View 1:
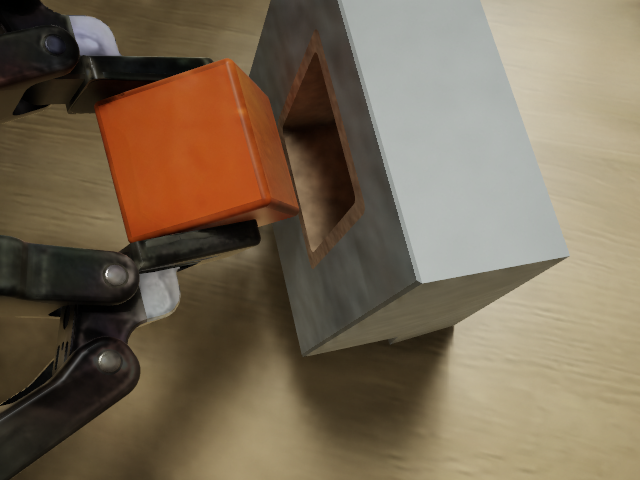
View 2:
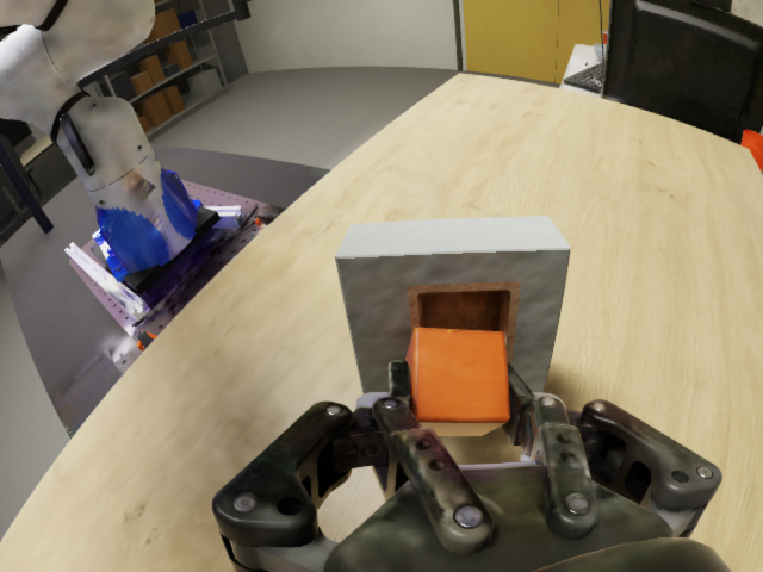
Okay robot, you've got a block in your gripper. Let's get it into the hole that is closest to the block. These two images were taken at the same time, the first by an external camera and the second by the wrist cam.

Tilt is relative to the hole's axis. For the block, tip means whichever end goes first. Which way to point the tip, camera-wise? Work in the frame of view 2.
Away from the camera.
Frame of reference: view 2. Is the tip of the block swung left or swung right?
It's swung right.
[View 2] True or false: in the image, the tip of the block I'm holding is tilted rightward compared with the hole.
True
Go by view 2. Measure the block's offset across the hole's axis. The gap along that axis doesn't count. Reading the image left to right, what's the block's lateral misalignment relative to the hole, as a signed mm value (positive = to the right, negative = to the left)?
-6.5 mm
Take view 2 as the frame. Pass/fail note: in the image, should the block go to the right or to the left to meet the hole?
To the right
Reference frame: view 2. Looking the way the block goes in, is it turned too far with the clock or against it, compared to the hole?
With it
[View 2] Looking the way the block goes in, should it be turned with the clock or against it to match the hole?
Against it
